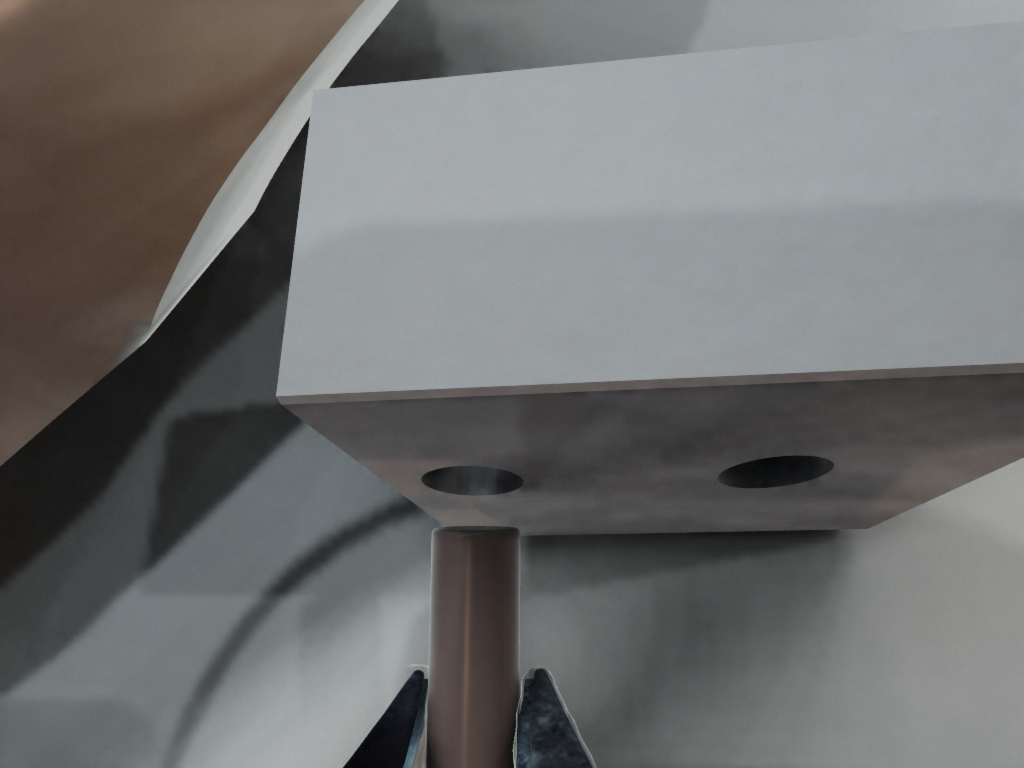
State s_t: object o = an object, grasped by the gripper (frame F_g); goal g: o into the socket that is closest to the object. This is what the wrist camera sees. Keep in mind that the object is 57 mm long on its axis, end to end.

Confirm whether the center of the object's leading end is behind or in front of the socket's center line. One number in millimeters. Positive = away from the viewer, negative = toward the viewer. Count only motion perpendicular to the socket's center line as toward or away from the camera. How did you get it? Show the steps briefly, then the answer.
Leading end at (476, 527), socket at (472, 482)
Gap along the axis ≈ 5.9 mm
Pushed straight in, it lands at (477, 485)
Its miss has a component of 3.3 px away from the viewer
Scale that way ≈ 1.56 px/mm
Offset = 3.3 / 1.56 = 2.1 mm
=> +2.1
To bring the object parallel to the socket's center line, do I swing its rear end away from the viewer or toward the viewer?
toward
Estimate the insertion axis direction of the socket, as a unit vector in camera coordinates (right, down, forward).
[0.00, -0.94, 0.35]
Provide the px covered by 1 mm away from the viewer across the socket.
1.6
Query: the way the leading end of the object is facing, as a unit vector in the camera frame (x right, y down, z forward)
[0.00, -0.99, 0.16]
